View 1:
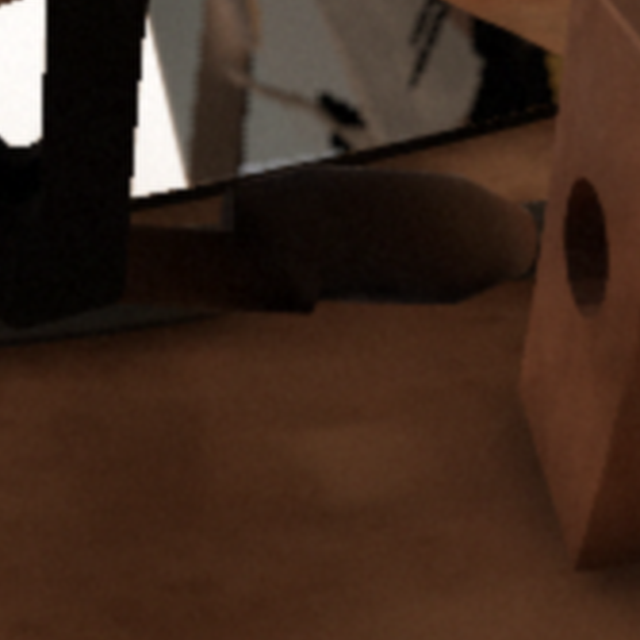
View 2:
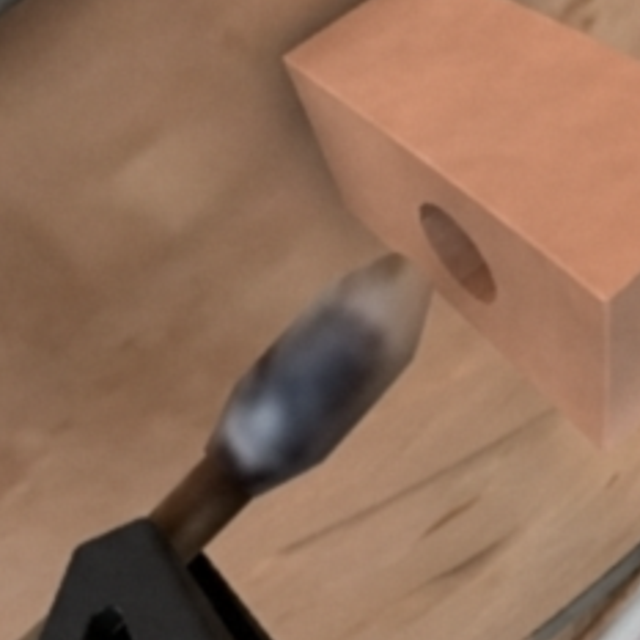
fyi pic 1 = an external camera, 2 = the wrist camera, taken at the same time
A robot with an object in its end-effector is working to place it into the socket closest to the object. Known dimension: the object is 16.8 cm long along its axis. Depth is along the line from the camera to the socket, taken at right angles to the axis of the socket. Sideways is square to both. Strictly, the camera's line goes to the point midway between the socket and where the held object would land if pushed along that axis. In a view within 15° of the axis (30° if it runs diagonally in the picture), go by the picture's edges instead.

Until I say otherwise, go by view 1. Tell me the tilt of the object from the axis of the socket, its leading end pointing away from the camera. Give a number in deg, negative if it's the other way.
13
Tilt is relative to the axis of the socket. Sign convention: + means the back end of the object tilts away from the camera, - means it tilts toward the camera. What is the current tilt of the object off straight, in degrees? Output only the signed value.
-13
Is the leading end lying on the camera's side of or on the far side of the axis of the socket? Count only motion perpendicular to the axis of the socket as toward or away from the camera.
far side
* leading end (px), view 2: [412, 270]
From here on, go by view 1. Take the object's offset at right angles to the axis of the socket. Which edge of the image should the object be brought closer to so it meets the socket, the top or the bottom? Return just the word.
bottom
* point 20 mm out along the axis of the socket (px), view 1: [441, 258]
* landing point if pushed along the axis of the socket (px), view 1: [578, 236]
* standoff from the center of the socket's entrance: 8 mm
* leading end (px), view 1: [522, 241]
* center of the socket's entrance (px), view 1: [584, 248]
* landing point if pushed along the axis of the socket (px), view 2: [452, 240]
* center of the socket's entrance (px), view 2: [457, 253]
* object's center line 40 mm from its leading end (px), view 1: [235, 231]
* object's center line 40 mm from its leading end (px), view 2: [236, 469]
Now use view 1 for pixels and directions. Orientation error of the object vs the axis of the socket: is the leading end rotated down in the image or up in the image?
down
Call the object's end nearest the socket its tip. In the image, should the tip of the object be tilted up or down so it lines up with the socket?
up
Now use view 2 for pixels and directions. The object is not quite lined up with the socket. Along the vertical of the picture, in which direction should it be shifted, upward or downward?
Downward
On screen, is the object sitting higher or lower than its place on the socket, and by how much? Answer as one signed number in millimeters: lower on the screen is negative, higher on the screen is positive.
+2 mm
